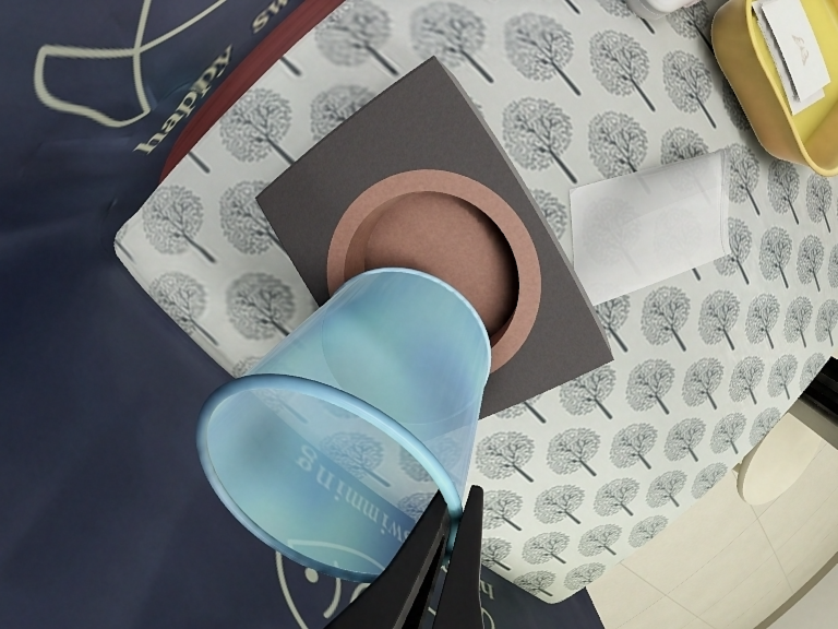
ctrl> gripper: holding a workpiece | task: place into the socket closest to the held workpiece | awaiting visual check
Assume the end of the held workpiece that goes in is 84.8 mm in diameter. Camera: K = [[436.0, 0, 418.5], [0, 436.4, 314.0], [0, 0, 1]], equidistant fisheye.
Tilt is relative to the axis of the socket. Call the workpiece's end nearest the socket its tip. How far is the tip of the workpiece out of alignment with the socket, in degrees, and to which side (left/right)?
3 degrees, left
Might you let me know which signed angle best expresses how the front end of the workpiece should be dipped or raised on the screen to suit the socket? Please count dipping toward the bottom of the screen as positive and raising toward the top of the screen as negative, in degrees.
+7°
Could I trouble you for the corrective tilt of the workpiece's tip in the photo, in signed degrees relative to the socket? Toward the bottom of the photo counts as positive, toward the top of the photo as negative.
+7°
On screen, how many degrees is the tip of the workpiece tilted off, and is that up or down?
7°, up
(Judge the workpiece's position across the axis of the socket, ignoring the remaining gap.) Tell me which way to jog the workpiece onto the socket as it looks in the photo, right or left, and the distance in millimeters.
Right, 8.7 millimeters
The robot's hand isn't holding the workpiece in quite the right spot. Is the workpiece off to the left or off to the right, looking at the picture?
It's off to the left.
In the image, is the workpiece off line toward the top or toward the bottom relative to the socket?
Toward the bottom
